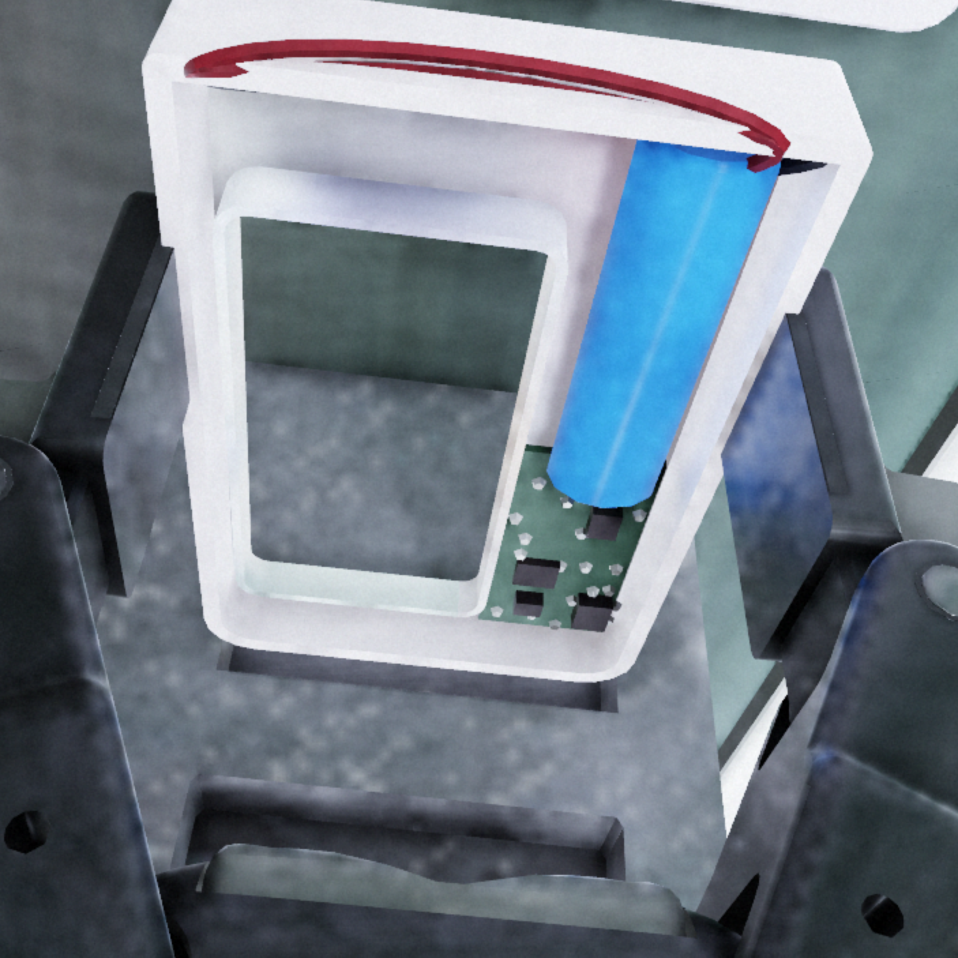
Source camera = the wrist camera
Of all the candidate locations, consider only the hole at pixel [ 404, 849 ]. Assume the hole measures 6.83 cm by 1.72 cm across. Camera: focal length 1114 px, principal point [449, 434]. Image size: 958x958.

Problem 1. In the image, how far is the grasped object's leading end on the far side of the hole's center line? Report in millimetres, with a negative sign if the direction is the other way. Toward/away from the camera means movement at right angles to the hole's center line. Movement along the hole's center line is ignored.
24

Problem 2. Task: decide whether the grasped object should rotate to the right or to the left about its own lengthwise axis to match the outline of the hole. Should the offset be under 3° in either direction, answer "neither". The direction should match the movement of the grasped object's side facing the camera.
neither

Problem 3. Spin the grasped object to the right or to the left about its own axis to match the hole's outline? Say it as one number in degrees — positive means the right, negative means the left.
-1

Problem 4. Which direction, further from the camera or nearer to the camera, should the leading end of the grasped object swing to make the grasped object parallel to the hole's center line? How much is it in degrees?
further, 1°

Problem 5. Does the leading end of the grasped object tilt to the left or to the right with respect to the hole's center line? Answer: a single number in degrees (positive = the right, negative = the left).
0

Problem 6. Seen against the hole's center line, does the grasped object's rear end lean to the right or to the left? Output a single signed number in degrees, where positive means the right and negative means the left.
0
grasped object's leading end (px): [419, 634]
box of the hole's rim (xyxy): [166, 772, 628, 930]
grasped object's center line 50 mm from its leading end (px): [456, 406]
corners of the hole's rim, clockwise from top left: [192, 772], [623, 817], [628, 930], [166, 883]
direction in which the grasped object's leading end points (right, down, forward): [-0.11, 0.68, 0.73]
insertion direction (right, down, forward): [-0.10, 0.67, 0.74]
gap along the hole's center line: 22 mm
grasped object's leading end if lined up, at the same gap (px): [415, 786]
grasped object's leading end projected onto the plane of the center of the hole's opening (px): [408, 705]
